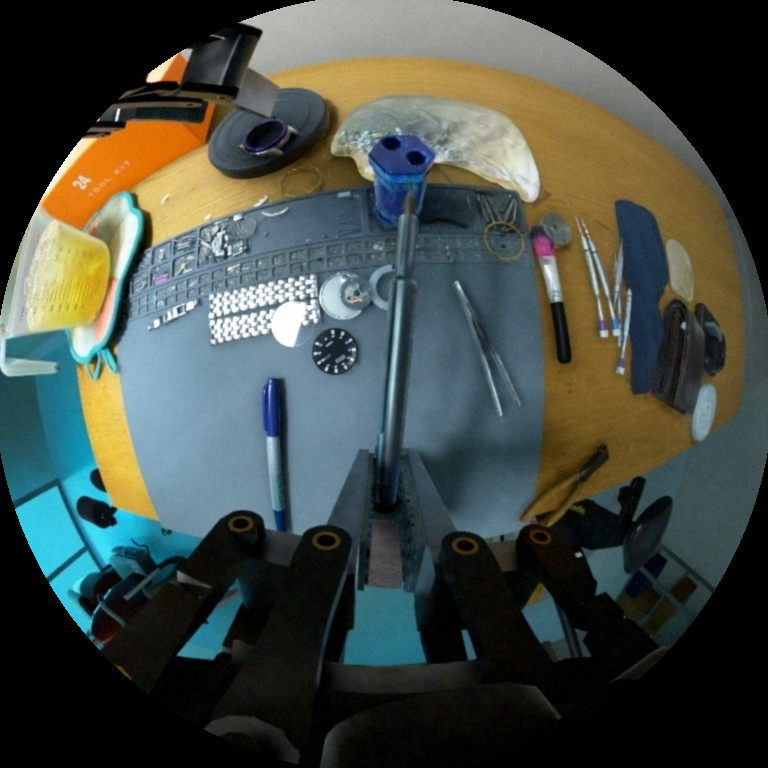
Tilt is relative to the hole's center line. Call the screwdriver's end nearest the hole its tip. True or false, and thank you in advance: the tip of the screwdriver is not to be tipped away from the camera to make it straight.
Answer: True
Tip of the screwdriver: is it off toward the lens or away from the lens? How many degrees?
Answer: Away from the lens, 2°
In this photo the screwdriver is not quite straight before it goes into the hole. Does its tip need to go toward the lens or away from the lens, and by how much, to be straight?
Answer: Toward the lens, 2°
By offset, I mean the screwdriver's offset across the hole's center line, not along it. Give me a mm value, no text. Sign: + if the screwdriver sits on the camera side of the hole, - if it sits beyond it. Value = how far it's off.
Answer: -1.7
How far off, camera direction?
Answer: 1.7 mm too far from the camera.
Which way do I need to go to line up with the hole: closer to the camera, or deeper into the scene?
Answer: Closer to the camera.
